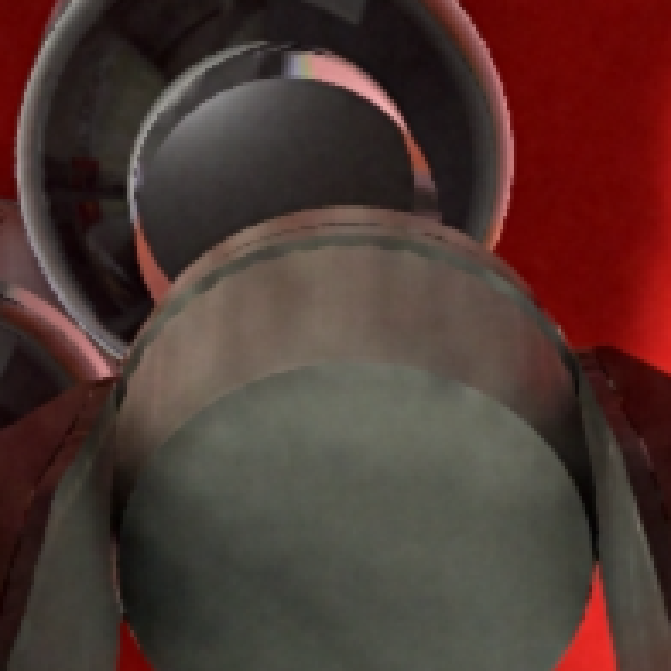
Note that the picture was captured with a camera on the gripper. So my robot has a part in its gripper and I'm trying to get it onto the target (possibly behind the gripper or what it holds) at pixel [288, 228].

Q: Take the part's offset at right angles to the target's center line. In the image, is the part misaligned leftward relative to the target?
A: No
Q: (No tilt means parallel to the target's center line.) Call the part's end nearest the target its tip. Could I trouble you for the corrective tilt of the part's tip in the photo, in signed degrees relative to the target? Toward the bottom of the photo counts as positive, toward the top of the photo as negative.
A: +17.0°
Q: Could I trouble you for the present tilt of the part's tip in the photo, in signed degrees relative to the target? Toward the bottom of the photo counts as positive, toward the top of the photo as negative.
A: -17.0°
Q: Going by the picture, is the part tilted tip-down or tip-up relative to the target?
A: tip-up
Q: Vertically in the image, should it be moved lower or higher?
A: Higher
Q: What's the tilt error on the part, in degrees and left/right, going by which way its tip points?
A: 3.6° right
